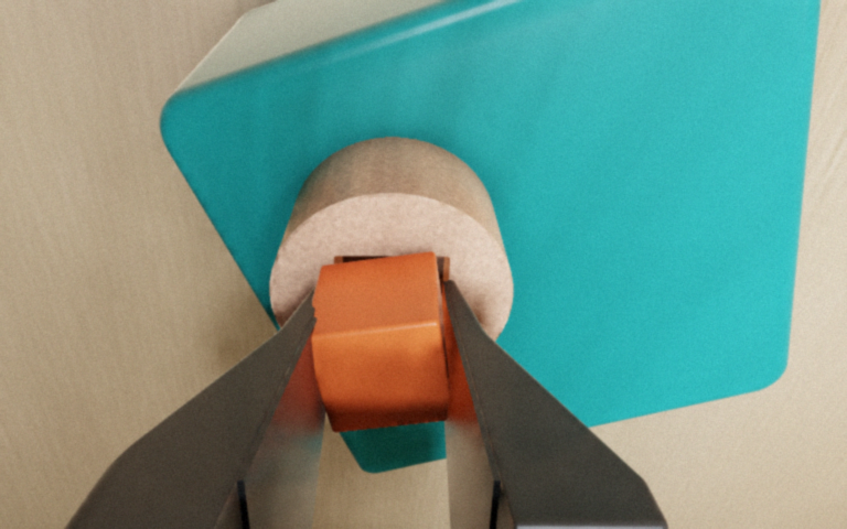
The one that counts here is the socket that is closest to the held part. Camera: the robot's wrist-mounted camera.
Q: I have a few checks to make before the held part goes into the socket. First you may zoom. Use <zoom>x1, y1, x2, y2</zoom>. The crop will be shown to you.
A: <zoom>280, 210, 520, 450</zoom>
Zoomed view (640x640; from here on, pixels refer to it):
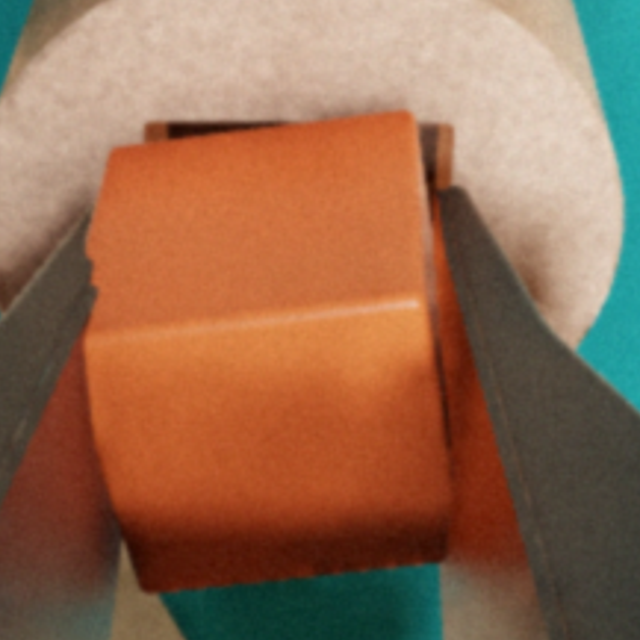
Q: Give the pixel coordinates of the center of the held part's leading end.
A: (287, 250)
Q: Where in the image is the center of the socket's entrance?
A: (300, 247)
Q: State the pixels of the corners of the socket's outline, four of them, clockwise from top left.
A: (142, 121), (455, 122), (440, 359), (161, 359)
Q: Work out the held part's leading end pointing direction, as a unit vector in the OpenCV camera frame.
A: [-0.01, -0.53, 0.85]
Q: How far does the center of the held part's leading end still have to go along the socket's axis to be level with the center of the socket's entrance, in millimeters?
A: 2.5 mm
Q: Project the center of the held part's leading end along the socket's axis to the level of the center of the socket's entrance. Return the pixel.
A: (287, 235)
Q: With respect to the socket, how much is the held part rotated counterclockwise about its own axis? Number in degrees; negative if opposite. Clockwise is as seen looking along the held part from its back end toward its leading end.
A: 9
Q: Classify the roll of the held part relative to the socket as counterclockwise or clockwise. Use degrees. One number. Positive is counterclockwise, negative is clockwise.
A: 9
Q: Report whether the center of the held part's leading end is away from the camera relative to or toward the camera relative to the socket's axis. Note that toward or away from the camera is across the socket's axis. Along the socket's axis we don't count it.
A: Toward
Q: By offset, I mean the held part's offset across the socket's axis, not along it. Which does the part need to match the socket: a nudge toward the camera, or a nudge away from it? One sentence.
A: It needs a nudge away from the camera.
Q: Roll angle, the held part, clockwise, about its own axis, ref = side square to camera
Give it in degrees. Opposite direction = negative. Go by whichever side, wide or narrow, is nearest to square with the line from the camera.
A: -13
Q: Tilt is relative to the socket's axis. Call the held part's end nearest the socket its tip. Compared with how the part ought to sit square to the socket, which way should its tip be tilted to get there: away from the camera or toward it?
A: Toward it
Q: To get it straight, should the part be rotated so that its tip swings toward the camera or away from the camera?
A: Toward the camera
